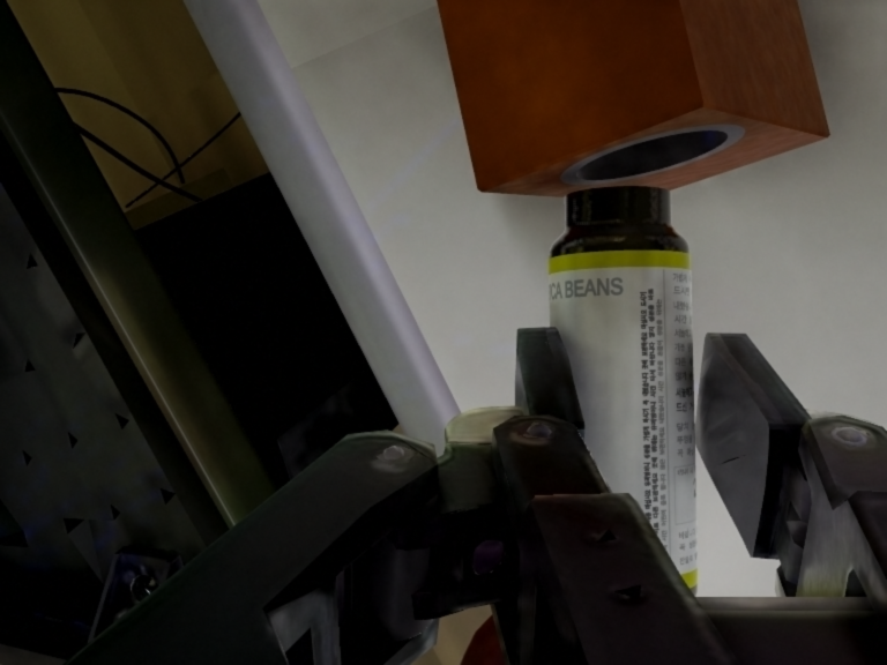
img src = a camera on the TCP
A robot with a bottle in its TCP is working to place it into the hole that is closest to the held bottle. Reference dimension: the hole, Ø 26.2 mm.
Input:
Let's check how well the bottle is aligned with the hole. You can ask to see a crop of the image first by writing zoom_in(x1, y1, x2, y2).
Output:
zoom_in(370, 90, 850, 570)
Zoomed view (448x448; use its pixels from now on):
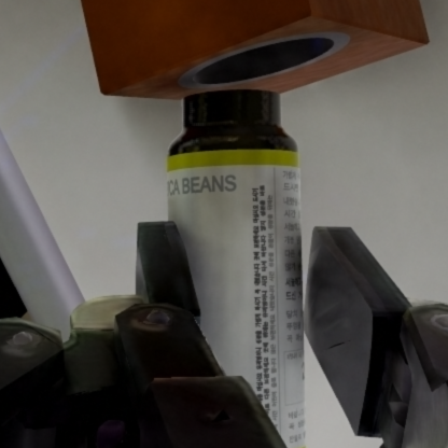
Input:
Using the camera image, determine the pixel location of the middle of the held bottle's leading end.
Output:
(231, 98)
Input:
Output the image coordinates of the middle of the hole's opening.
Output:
(262, 62)
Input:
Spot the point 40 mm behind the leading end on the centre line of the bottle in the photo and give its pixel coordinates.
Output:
(235, 313)
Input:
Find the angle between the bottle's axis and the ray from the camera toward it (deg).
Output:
80.6 degrees
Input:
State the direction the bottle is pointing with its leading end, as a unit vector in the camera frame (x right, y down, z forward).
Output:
[-0.02, -1.00, 0.03]
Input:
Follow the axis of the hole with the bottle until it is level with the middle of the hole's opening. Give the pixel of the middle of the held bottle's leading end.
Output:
(224, 71)
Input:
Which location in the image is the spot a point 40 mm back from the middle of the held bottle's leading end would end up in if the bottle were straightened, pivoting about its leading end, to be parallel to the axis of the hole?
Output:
(279, 309)
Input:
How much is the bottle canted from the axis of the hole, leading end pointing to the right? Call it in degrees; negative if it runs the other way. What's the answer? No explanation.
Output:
11.3
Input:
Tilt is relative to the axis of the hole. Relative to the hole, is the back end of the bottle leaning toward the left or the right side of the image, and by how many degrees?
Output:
Toward the left side, 11.3 degrees
